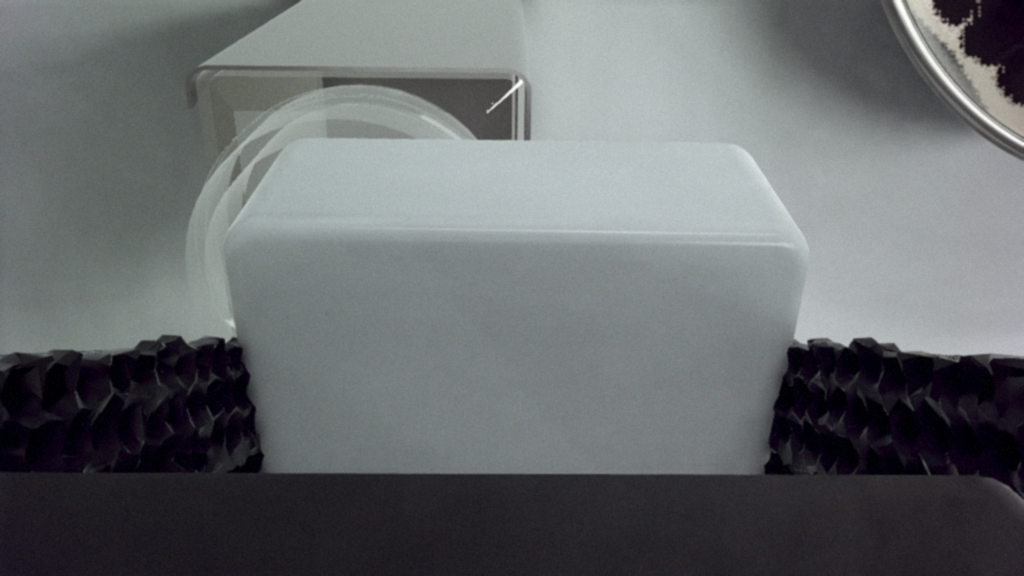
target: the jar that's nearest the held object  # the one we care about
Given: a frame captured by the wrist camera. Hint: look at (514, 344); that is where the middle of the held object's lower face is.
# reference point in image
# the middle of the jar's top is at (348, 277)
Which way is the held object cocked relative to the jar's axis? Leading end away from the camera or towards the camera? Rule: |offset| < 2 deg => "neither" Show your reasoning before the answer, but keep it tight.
If it were straight, the held object would be seen about 30° from end-on
It's seen about 33° from end-on
Its back end leans 33 - 30 = 3° away from the camera, so its leading end points towards the camera
Answer: Towards
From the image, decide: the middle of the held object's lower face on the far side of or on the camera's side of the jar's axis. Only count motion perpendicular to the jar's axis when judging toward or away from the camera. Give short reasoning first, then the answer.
Leading end at (514, 344), jar at (348, 277)
Gap along the axis ≈ 21.8 mm
Pushed straight on, it lands at (513, 277)
Its miss has a component of 31.2 px towards the camera
Scale that way ≈ 5.59 px/mm
Offset = 31.2 / 5.59 = 5.6 mm
Answer: Camera's side
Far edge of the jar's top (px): (329, 410)
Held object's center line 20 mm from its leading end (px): (513, 436)
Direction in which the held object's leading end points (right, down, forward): [0.01, -0.49, 0.87]
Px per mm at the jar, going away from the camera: 5.5
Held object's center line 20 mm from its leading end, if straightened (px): (514, 428)
